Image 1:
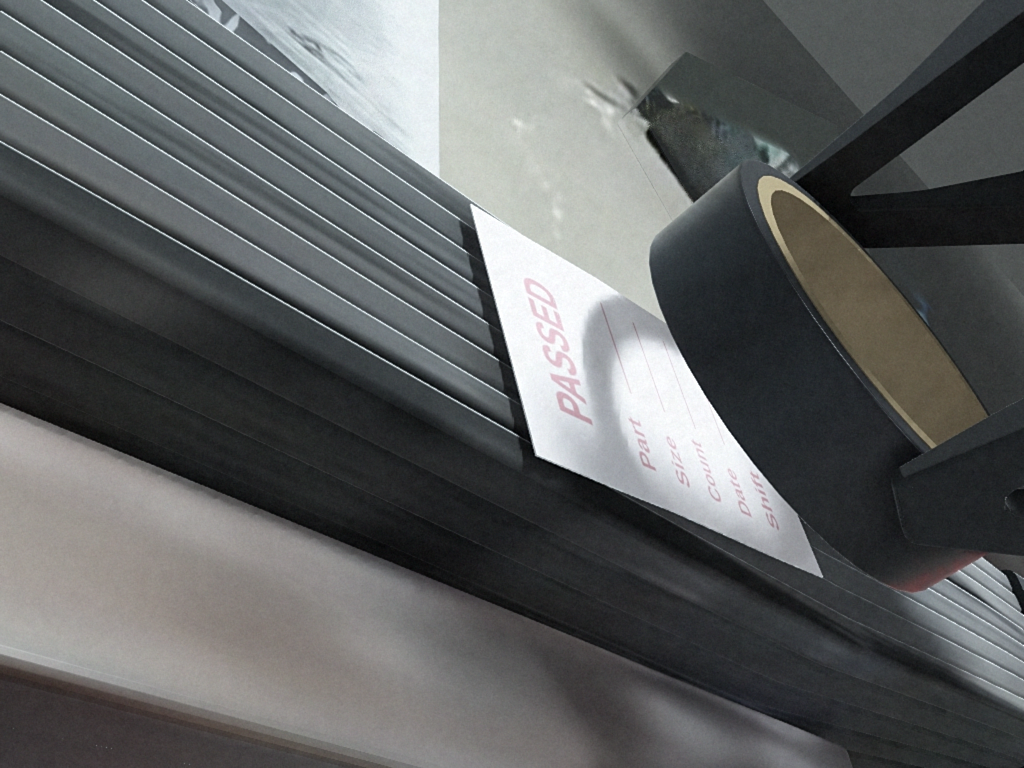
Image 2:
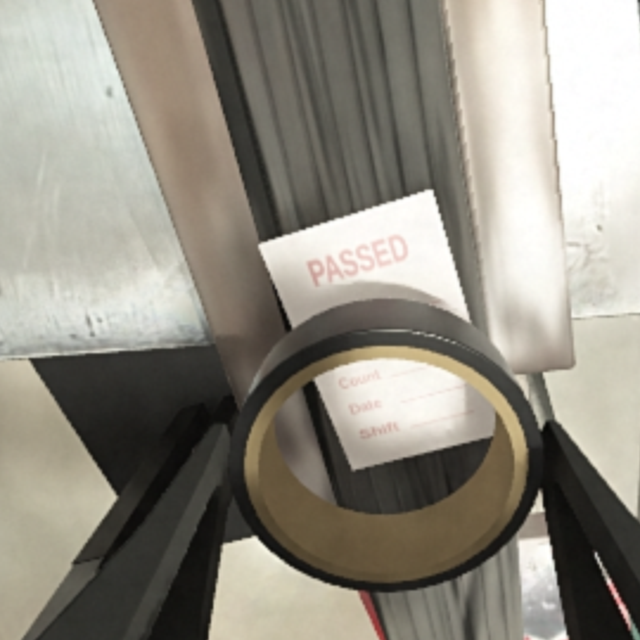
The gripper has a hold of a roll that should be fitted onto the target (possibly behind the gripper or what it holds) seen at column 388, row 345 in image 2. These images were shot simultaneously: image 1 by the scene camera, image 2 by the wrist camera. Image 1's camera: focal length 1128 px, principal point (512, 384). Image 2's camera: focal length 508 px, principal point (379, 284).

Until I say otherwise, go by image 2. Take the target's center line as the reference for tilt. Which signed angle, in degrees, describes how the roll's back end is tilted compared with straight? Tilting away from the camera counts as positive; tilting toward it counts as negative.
-2°
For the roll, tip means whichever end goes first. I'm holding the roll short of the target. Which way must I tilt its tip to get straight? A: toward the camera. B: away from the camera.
A
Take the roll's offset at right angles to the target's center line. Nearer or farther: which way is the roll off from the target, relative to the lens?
Farther
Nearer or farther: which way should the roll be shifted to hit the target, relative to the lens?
Nearer
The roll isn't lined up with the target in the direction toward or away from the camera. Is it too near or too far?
Too far
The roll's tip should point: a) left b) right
b
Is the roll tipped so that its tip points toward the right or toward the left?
Its tip points toward the left.
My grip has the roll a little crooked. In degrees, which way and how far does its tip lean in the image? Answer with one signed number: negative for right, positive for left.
3°
